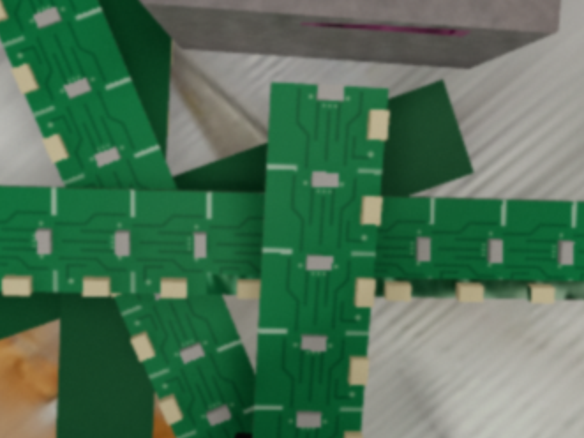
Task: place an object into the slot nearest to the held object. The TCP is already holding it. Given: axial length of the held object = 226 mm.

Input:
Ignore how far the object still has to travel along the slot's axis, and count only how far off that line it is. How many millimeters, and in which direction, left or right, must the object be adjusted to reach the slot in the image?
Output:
12.4 mm, right
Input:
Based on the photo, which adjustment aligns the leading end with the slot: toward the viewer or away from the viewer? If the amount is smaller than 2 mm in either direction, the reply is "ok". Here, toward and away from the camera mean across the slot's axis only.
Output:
Toward
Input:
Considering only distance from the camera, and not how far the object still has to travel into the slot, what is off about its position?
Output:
It is too far from the camera
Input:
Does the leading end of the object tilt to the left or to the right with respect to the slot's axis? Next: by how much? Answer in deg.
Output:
0°
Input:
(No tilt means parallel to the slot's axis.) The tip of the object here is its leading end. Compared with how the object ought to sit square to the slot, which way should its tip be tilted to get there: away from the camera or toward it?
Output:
Away from the camera
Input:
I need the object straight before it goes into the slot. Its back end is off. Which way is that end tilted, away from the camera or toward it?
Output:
Away from the camera.
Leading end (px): (330, 84)
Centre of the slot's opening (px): (385, 27)
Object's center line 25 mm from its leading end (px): (324, 180)
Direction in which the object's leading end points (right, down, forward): [0.06, -0.99, -0.13]
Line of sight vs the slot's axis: 77°
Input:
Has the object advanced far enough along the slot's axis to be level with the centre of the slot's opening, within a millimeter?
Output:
No
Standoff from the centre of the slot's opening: 11.5 mm
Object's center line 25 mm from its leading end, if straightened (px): (324, 181)
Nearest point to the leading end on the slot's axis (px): (382, 78)
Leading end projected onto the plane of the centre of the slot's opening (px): (333, 39)
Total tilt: 4°
